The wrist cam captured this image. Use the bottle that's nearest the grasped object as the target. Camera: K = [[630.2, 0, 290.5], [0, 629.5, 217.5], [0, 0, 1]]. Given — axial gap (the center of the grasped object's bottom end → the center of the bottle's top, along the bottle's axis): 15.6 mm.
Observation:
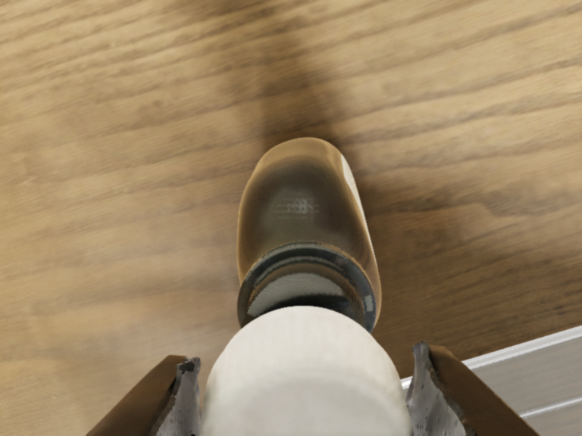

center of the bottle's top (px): [303, 342]
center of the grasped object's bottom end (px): [302, 388]
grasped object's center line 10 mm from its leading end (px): [304, 420]
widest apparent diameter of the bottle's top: 129 px
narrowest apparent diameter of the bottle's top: 116 px
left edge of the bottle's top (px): [238, 336]
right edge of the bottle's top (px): [368, 348]
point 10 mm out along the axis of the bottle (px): [300, 368]
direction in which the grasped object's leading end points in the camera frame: [-0.01, -0.21, 0.98]
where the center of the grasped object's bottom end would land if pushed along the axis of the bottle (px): [306, 345]
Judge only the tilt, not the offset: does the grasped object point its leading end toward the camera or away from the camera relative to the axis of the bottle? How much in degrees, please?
3° away
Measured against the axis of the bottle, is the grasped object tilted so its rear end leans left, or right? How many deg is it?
4° right
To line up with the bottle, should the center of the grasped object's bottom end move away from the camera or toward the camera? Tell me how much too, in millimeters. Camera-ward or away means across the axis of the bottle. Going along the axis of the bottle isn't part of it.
0 mm
